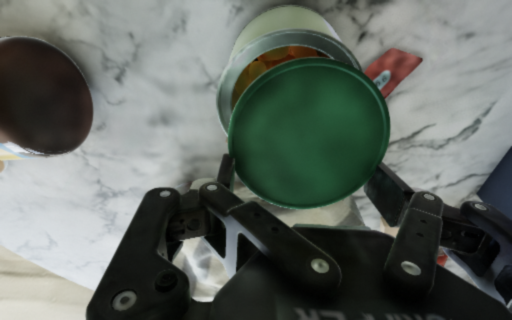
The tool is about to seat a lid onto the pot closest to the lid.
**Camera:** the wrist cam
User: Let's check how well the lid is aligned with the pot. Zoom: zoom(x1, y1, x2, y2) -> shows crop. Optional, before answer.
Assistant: zoom(160, 0, 440, 280)
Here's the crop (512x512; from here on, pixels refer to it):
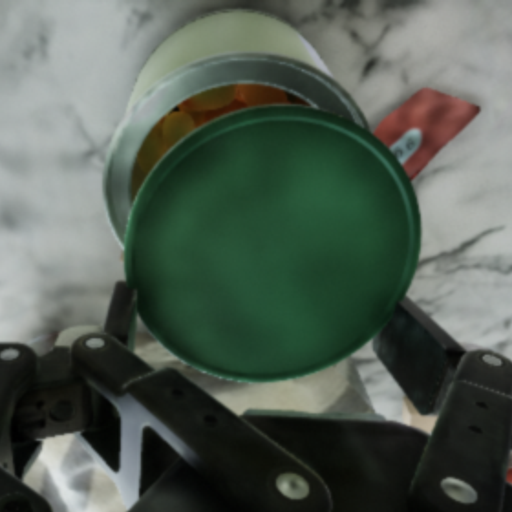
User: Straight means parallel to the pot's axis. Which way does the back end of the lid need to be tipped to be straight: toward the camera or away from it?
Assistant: The back end needs to be tipped away from the camera.
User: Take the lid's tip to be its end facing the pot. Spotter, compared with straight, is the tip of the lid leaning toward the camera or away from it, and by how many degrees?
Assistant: Away from the camera, 13°
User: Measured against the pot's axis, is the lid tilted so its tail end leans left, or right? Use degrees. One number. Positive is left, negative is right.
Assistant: -7
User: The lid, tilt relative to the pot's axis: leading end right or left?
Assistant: Left
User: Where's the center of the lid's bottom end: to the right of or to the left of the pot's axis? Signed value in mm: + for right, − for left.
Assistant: 7.7
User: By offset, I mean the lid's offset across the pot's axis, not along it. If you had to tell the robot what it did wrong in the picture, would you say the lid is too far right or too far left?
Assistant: I'd say it's too far right.
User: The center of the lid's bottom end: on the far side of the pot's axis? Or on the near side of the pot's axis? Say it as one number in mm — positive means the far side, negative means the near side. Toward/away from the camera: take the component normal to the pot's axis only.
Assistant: 13.3
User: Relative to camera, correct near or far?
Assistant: Near
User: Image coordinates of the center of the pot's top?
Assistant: (234, 199)
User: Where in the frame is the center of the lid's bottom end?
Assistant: (268, 256)
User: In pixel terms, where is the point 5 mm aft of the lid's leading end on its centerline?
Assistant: (271, 263)
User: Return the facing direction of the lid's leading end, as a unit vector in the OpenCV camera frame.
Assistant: [-0.02, -0.46, 0.89]
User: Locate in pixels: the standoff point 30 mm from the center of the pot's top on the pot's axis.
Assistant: (240, 255)
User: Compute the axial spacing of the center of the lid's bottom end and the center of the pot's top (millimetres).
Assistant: 15.0 mm
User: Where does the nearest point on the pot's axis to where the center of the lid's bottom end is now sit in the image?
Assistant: (237, 225)
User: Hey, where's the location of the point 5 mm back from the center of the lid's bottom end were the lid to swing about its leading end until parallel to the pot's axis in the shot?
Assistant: (269, 266)
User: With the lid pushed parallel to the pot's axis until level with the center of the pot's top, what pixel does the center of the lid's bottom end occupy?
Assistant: (263, 230)
